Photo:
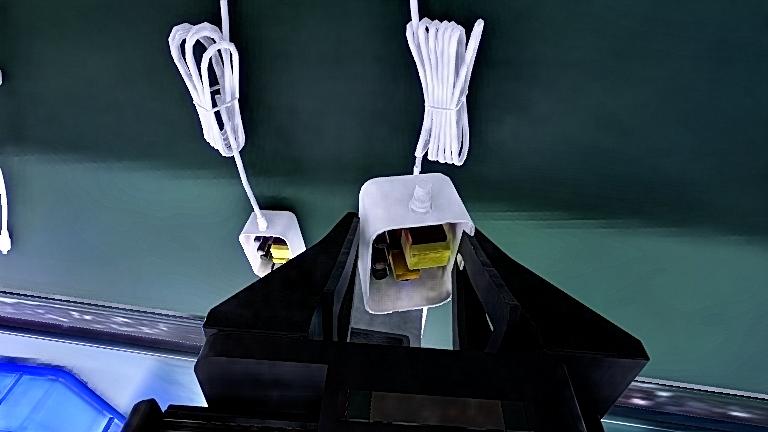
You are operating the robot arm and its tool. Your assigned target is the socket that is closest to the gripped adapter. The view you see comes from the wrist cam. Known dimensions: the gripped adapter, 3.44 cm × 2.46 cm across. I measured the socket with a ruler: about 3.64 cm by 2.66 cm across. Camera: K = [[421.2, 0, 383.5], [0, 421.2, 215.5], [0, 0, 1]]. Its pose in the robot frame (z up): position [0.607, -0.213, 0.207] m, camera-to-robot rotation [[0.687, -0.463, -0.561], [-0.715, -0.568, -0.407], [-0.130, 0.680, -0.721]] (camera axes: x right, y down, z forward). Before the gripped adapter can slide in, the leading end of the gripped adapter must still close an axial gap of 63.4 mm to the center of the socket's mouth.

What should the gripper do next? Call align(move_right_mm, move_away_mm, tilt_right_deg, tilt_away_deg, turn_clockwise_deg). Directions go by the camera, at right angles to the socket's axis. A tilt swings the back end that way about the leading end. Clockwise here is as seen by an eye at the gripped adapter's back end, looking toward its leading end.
align(-10.6, 0.2, 0, 2, 18)

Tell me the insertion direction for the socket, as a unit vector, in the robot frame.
[-0.77, -0.64, 0.00]

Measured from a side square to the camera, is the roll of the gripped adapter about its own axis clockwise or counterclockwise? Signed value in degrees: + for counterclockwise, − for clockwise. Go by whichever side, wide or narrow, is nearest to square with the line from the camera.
21

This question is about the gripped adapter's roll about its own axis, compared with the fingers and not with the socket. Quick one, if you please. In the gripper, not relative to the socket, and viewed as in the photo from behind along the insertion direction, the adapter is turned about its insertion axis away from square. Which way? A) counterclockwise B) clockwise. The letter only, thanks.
A

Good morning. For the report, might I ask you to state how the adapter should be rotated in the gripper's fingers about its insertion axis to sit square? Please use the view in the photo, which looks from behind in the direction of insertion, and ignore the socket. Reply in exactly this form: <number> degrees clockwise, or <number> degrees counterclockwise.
14 degrees clockwise

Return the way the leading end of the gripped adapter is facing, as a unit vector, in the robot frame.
[-0.77, -0.64, -0.03]
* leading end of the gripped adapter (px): (401, 284)
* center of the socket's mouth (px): (368, 357)
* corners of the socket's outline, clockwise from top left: (337, 329), (405, 338), (401, 388), (327, 377)
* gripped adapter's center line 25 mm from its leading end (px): (408, 244)
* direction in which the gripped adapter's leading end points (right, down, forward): [-0.07, 0.70, 0.71]
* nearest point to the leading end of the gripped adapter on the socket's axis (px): (375, 280)
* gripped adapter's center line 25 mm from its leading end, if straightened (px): (408, 242)
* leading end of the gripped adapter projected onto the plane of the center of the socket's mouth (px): (388, 360)
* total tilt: 2°
